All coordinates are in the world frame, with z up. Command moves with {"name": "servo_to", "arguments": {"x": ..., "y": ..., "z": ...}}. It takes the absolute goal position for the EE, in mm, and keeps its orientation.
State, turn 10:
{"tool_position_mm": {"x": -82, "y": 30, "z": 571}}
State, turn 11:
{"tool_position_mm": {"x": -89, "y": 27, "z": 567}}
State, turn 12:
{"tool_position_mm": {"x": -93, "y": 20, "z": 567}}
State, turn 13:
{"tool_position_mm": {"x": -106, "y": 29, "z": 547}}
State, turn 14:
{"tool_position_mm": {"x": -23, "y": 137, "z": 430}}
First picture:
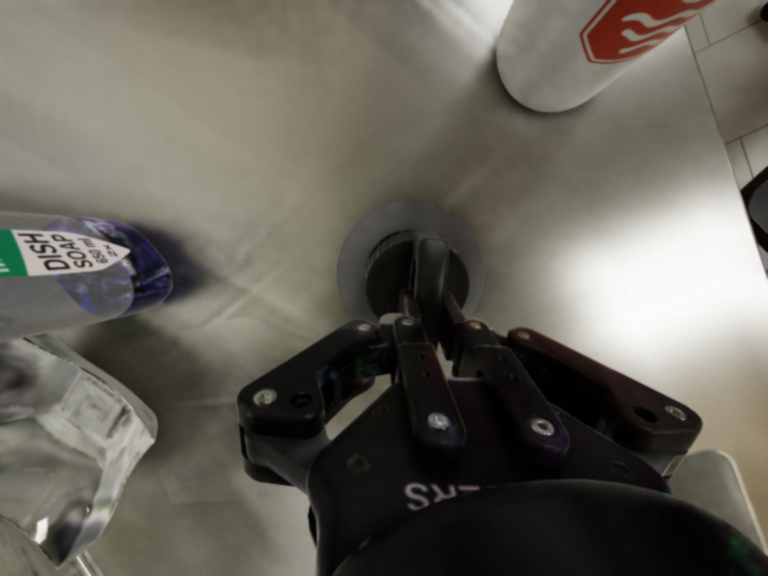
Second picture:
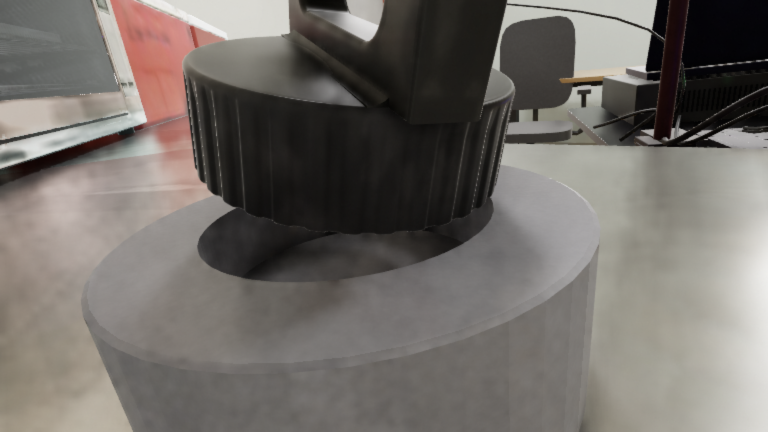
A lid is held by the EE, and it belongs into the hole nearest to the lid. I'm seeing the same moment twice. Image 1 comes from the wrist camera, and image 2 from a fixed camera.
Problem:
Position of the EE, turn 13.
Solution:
{"x": -106, "y": 29, "z": 547}
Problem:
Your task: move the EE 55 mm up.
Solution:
{"name": "servo_to", "arguments": {"x": -23, "y": 137, "z": 485}}
